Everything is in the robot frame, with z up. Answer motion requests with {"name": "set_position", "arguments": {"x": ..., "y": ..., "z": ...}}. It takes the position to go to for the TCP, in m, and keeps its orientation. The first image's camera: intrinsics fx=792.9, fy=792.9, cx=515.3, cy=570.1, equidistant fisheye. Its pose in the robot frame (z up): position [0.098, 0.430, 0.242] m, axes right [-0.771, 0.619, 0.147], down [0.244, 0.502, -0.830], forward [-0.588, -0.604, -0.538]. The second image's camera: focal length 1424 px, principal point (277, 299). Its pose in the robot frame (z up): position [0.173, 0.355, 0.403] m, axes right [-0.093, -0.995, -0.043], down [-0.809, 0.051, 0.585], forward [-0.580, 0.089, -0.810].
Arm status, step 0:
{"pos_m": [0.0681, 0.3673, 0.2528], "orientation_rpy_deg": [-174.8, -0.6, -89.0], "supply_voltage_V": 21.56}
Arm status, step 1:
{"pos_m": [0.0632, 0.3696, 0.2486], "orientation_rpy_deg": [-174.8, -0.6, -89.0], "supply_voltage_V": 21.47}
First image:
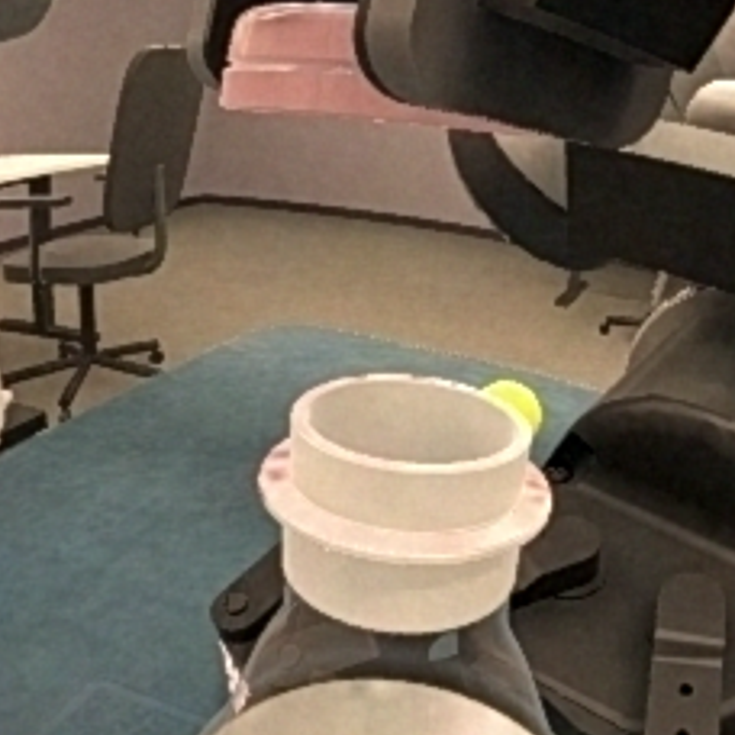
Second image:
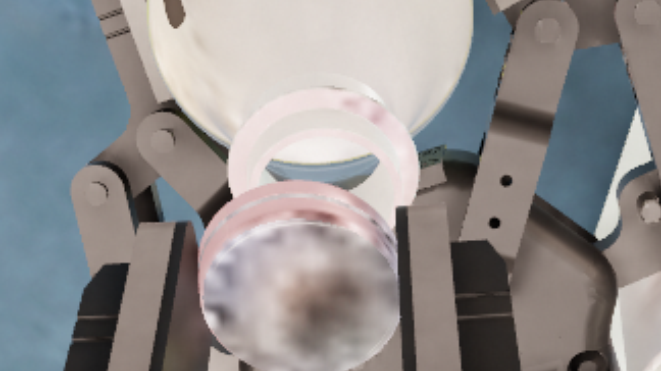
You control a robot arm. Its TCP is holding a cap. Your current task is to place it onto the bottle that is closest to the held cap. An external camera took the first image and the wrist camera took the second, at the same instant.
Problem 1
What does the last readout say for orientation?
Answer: [-174.8, -0.6, -89.0]
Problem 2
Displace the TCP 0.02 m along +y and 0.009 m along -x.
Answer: {"name": "set_position", "arguments": {"x": 0.0542, "y": 0.3896, "z": 0.2486}}
